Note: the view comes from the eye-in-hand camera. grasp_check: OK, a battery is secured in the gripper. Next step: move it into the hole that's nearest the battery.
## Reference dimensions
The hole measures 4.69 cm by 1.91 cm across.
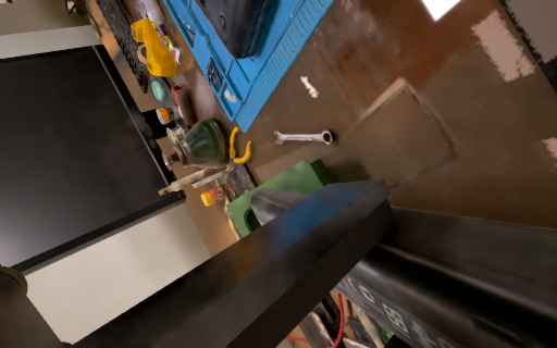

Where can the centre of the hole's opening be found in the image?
[263, 232]

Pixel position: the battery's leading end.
[269, 217]

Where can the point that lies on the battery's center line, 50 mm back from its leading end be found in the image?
[293, 228]

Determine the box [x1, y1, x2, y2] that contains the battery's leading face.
[250, 188, 291, 245]

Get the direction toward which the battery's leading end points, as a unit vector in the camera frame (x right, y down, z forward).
[-0.33, 0.01, 0.95]

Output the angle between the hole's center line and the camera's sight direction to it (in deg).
3°

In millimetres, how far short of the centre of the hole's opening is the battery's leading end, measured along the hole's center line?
Unclear from nearly end-on: roughly 0 to 21 mm. A look from the side would settle it.

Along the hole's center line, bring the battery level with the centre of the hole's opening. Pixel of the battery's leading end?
[269, 217]

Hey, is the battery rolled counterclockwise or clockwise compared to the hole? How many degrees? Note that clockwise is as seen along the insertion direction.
0°

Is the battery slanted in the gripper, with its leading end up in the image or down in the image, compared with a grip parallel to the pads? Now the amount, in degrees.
down, 2°

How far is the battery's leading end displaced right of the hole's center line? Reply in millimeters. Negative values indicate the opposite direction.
4.8

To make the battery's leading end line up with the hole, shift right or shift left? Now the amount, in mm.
left, 4.8 mm

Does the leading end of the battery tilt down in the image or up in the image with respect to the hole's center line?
up

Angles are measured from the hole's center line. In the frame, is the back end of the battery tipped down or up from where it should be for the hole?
down

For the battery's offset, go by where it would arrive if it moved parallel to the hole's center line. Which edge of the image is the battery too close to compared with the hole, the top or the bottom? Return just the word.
top

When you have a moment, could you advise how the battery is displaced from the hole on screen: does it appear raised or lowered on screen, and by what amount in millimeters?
Raised, 12.1 mm

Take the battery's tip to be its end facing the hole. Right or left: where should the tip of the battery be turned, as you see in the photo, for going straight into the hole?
right

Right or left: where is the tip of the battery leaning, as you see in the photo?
left
